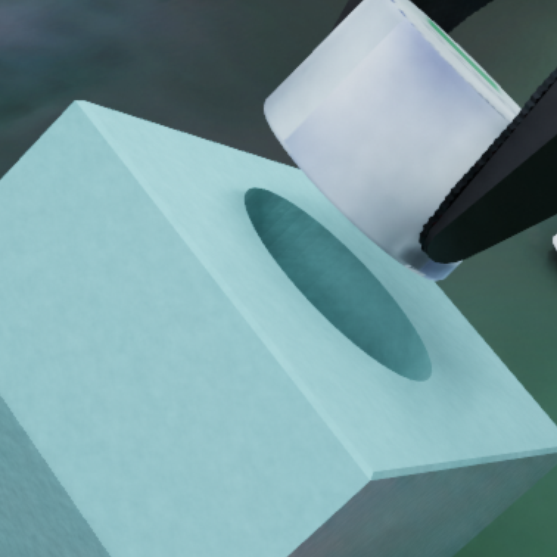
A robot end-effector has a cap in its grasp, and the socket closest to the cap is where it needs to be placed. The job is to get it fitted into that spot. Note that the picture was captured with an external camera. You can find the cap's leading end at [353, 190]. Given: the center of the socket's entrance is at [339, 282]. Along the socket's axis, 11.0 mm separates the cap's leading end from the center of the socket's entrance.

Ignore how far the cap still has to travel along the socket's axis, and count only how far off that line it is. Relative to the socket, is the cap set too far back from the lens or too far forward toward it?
Too far forward toward the lens, 5 mm.

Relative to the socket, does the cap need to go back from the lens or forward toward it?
Back from the lens, 5 mm.

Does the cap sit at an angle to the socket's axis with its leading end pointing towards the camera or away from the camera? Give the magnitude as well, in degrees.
1.1° towards

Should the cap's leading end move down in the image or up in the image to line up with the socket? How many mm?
7 mm down

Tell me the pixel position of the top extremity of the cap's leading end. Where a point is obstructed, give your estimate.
[265, 101]

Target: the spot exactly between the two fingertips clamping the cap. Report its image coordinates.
[368, 175]

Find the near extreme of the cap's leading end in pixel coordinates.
[333, 206]

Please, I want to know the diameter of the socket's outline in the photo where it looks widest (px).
261

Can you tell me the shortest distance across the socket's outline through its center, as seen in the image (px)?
65

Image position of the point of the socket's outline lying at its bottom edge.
[431, 376]

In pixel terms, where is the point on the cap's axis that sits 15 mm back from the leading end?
[436, 108]

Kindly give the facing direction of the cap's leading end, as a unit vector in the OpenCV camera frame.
[-0.69, 0.69, 0.22]

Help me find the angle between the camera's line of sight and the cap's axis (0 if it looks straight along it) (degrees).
79.5

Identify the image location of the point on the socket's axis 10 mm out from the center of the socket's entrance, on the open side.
[392, 231]

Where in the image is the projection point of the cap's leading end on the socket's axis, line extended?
[398, 225]

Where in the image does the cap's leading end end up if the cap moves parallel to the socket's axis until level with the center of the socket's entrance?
[294, 249]

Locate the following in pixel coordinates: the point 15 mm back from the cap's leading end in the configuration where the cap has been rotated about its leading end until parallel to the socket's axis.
[436, 109]
